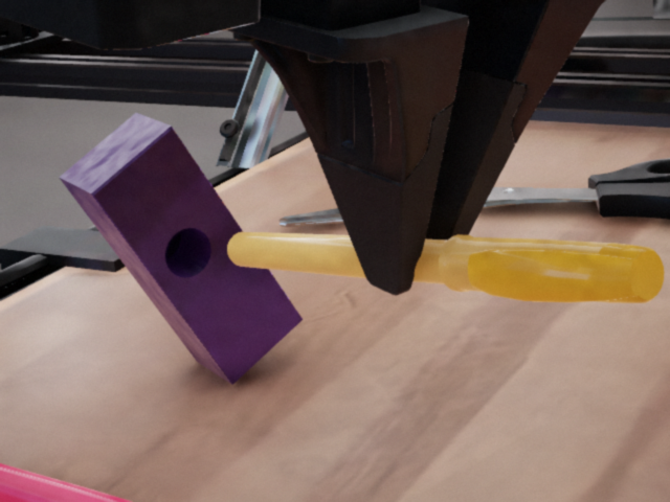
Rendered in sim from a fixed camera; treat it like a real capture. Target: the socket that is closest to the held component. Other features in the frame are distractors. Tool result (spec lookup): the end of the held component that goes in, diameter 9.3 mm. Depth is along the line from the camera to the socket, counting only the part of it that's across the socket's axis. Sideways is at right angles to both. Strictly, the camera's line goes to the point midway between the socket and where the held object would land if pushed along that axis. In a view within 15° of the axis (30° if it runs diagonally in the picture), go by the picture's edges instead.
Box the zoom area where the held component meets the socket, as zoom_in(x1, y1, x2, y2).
zoom_in(110, 130, 310, 330)
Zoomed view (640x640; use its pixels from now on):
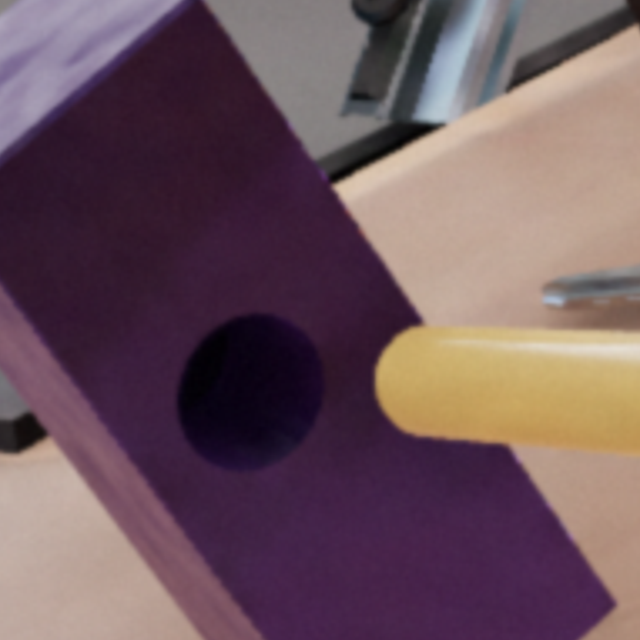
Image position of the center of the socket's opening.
x=251, y=392
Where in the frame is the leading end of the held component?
x=413, y=379
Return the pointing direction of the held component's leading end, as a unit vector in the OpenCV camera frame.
[-0.63, -0.04, 0.78]
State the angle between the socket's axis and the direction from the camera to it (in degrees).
31°
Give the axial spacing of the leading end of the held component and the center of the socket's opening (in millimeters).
19.1 mm
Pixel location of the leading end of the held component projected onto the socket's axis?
x=357, y=448
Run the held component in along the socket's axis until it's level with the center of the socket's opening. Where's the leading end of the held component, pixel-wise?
x=305, y=327
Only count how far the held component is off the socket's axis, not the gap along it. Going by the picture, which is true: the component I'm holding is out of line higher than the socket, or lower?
higher
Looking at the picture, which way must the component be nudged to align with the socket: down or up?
Down
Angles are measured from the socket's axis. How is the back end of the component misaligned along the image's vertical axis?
Tilted up
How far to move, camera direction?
1.8 mm toward the camera.
